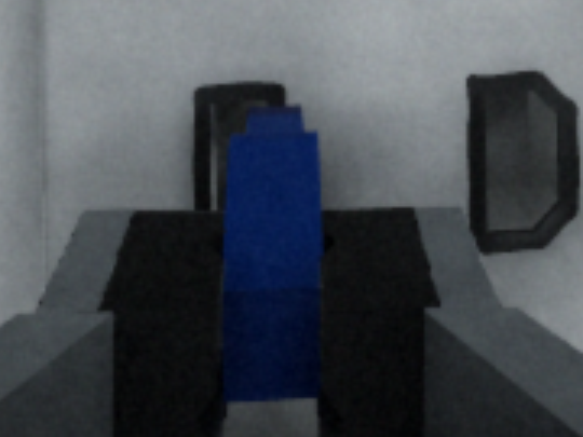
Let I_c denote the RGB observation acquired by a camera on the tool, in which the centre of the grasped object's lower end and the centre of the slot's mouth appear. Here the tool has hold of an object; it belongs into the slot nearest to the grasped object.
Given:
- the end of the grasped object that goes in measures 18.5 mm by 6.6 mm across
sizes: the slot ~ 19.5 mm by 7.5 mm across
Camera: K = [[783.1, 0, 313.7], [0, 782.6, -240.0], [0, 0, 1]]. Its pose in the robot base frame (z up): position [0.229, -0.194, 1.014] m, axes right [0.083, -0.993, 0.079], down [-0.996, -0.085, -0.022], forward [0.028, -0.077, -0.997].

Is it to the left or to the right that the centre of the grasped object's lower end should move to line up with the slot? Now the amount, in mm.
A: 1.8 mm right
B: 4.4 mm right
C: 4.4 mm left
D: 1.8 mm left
C
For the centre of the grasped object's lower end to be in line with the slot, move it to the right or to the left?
left
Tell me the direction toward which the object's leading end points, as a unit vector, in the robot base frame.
[0.02, -0.03, -1.00]
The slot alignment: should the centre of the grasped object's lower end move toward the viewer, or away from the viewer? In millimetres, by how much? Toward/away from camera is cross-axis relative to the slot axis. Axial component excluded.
away, 2.1 mm
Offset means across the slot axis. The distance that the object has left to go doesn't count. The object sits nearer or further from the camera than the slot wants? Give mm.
Nearer, 2.1 mm.
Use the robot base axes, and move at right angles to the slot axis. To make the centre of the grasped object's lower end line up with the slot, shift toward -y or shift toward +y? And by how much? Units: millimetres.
+y, 4.2 mm
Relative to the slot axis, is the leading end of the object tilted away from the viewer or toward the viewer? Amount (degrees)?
toward, 1 degree
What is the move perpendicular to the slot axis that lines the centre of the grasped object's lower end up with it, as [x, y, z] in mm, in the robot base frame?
[-2.6, 4.2, 0.0]
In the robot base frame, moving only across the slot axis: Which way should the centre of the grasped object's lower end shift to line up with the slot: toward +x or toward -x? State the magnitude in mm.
-x, 2.6 mm
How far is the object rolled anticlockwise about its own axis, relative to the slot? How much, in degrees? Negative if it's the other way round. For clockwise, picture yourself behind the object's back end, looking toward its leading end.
0
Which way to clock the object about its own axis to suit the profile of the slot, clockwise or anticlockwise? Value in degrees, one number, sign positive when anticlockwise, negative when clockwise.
0
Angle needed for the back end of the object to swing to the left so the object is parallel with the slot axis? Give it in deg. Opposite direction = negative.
-2
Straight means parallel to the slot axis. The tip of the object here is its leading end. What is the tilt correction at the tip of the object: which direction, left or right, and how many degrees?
Left, 2°
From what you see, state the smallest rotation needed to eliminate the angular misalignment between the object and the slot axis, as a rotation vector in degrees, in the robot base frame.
[2, 1, 0]
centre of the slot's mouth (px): (240, 177)
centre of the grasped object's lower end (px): (276, 182)
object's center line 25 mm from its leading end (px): (274, 333)
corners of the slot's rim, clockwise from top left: (210, 102), (269, 99), (270, 253), (211, 257)
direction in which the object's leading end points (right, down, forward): [-0.04, 0.00, 1.00]
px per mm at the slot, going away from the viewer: 7.9
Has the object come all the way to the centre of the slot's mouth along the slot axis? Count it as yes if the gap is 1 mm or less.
no
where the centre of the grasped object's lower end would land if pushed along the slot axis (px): (275, 159)
